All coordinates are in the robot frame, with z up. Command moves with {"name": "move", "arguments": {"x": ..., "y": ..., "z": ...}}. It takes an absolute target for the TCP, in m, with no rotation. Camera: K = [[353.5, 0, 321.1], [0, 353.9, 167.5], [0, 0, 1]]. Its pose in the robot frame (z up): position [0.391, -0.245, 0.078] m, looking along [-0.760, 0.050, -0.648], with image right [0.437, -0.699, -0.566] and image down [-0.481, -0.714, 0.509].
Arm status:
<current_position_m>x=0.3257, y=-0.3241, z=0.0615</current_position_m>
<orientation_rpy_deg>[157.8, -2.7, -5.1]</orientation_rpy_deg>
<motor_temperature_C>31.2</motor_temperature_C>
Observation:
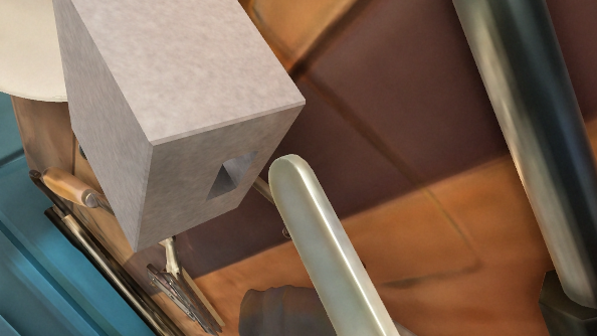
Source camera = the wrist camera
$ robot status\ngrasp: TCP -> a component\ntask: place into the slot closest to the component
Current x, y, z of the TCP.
x=0.3257, y=-0.3241, z=0.0615

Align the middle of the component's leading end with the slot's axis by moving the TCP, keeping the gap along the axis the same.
{"name": "move", "arguments": {"x": 0.3078, "y": -0.3235, "z": 0.0640}}

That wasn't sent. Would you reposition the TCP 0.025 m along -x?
{"name": "move", "arguments": {"x": 0.3007, "y": -0.3241, "z": 0.0615}}
